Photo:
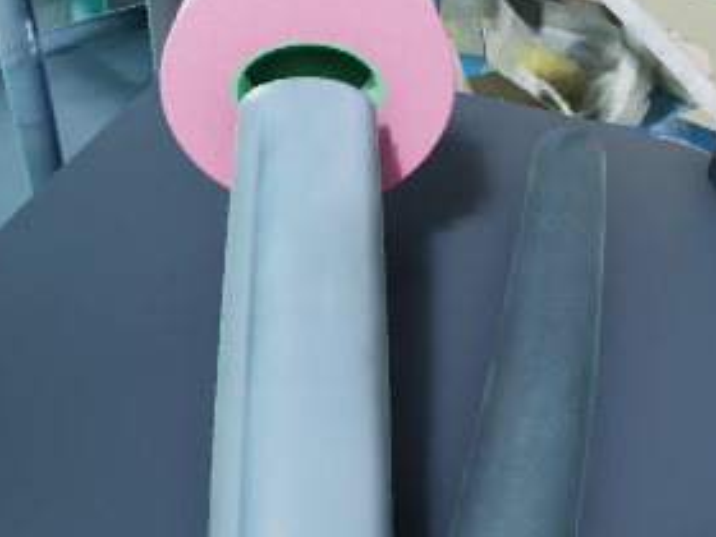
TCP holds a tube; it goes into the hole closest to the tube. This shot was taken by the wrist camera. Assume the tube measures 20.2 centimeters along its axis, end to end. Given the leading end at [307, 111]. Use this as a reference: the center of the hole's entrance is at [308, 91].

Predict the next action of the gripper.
Tilt the tube's back end 19° nearer to the camera, pivoting on its leading end. Move the tube 0.19 cm nearer to the camera. Then push it straight in.
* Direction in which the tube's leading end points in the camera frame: [0.02, -0.87, 0.49]
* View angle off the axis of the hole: 28°
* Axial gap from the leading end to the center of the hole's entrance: 0.65 cm
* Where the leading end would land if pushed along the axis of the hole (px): [307, 98]
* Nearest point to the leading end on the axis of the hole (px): [307, 104]
